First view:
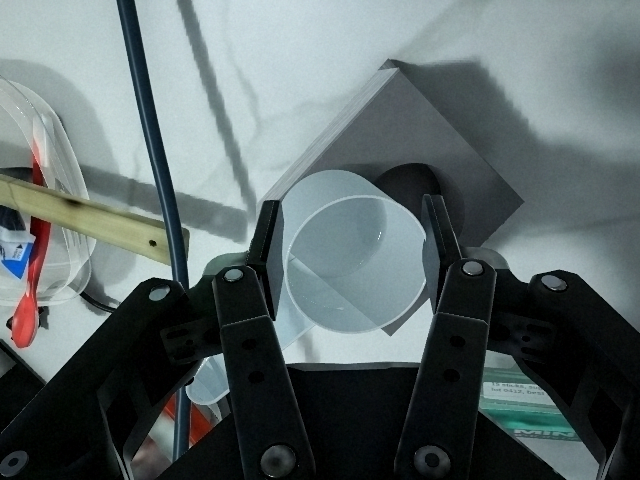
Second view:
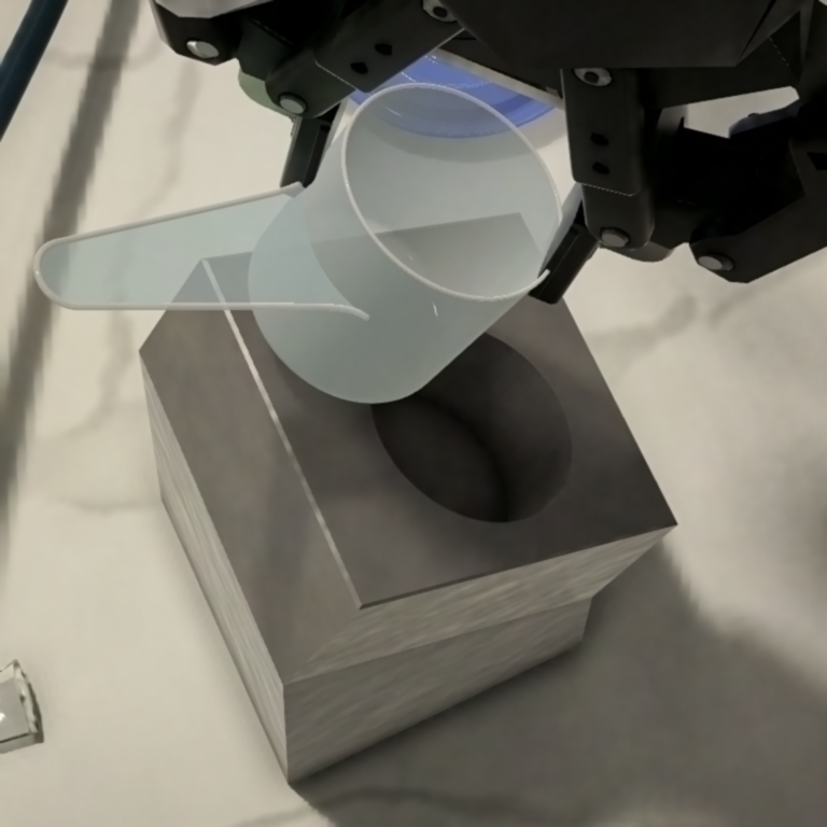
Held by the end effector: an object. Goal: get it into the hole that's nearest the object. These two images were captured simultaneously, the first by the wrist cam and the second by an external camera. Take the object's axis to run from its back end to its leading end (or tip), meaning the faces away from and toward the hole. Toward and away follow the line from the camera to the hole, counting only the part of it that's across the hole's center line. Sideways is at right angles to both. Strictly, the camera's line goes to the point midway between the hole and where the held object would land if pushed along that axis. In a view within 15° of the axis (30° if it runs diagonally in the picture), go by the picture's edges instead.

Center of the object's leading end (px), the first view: x=331, y=223
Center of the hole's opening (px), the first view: x=411, y=218
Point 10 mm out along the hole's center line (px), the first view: x=418, y=224
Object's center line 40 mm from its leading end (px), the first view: x=353, y=259
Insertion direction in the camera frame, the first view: [-0.13, -0.29, 0.95]
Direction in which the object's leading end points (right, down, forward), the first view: [-0.17, -0.32, 0.93]
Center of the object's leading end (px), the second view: x=344, y=309
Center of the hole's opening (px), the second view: x=472, y=420
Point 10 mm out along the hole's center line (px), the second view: x=495, y=397
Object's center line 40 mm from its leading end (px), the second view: x=436, y=209
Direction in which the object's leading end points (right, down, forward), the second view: [-0.46, 0.44, 0.77]
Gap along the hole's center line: 7.8 mm
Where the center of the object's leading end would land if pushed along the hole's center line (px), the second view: x=328, y=328
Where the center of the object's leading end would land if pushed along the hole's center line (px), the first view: x=328, y=219

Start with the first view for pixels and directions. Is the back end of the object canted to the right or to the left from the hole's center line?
Right

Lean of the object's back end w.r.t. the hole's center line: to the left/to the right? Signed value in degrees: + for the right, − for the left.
2

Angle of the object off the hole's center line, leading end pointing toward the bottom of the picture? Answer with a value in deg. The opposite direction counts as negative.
-2

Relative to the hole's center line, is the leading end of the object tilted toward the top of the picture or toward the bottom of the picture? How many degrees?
Up, 2°
